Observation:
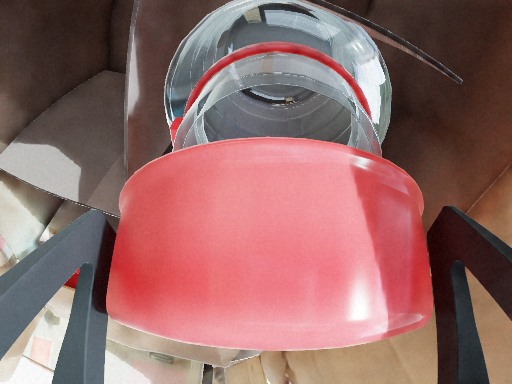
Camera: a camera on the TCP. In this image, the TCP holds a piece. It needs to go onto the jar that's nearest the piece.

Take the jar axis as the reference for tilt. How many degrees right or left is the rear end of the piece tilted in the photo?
2° right.
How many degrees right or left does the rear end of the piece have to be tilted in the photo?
2° left.
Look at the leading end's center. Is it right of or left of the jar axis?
left
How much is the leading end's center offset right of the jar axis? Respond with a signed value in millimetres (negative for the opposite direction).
-1
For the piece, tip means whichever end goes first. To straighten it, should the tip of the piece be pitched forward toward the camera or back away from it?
The tip should be pitched back away from the camera.
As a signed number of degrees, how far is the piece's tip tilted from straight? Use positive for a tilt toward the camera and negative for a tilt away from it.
+20°
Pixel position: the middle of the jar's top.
(276, 180)
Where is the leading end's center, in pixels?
(271, 231)
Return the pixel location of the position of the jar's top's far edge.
(273, 244)
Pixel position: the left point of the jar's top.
(174, 176)
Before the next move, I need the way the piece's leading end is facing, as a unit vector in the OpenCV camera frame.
[0.03, -0.89, 0.46]
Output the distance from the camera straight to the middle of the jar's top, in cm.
11.8 cm
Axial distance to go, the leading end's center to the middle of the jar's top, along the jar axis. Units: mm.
29 mm
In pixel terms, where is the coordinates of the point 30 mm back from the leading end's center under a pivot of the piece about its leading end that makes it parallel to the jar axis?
(266, 305)
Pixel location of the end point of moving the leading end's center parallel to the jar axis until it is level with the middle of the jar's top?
(273, 180)
